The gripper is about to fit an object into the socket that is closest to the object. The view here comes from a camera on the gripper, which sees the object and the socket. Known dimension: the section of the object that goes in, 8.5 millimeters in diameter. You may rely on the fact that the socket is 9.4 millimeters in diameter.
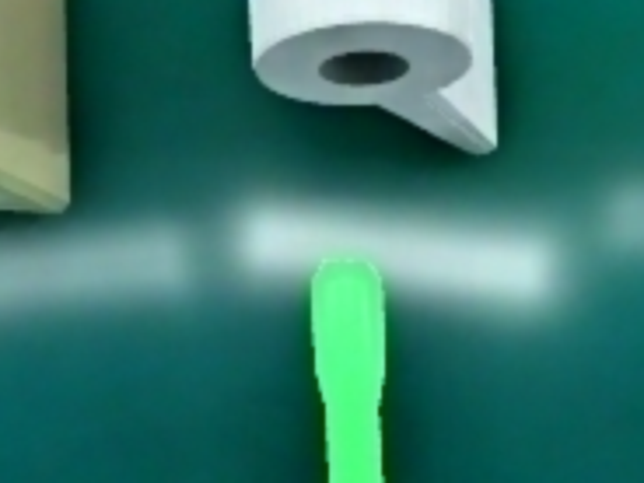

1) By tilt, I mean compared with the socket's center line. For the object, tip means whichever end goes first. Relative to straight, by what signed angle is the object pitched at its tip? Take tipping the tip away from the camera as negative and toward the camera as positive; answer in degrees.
+8°
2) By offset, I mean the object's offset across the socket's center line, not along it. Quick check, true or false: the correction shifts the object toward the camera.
True
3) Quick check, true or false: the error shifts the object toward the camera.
False
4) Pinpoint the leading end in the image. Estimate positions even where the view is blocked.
(345, 260)
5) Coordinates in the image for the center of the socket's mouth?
(363, 69)
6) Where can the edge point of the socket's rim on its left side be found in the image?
(317, 71)
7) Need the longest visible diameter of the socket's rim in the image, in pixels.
91 px
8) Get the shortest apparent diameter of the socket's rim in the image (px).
34 px
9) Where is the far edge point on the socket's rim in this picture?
(363, 85)
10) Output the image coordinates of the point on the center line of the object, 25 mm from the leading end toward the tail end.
(354, 459)
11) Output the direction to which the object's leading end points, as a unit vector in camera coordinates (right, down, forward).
[-0.04, -0.99, -0.16]
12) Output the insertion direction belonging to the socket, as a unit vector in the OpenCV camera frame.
[-0.05, -1.00, -0.02]
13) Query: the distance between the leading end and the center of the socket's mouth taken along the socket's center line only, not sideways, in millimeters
17.7 mm
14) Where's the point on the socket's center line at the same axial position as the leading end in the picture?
(371, 241)
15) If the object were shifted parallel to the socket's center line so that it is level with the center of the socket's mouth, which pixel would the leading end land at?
(338, 113)
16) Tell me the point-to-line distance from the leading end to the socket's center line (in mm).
14.2 mm
